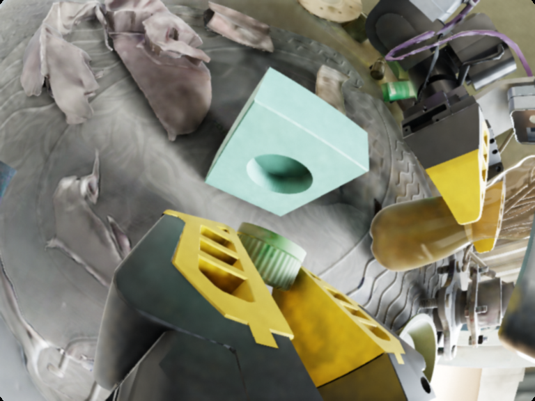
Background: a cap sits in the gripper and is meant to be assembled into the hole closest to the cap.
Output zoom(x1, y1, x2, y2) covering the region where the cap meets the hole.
zoom(180, 100, 380, 300)
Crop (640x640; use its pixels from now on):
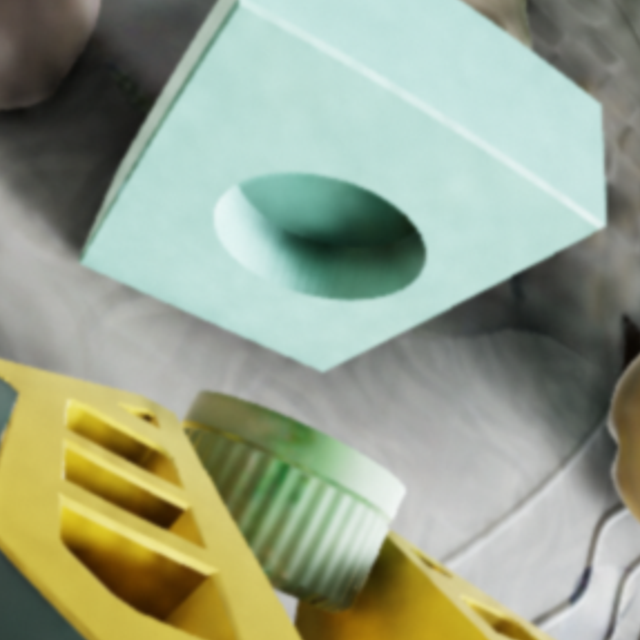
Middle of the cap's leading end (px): (298, 446)
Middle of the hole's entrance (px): (318, 243)
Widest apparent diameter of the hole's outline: 217 px
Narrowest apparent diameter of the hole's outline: 119 px
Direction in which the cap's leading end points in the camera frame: [0.43, -0.85, 0.31]
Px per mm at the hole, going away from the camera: 3.9
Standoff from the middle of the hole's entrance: 28.6 mm
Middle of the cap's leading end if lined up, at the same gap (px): (269, 435)
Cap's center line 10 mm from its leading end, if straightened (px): (280, 522)
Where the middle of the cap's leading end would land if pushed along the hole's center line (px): (343, 255)
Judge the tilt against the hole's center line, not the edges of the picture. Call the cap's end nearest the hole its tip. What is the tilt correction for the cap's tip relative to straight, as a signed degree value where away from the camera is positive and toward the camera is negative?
+8°
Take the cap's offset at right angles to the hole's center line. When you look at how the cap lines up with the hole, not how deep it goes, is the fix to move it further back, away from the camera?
No
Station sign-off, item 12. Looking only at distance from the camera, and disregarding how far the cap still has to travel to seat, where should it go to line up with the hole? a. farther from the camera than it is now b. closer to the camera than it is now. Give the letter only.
b
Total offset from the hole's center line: 4.1 mm
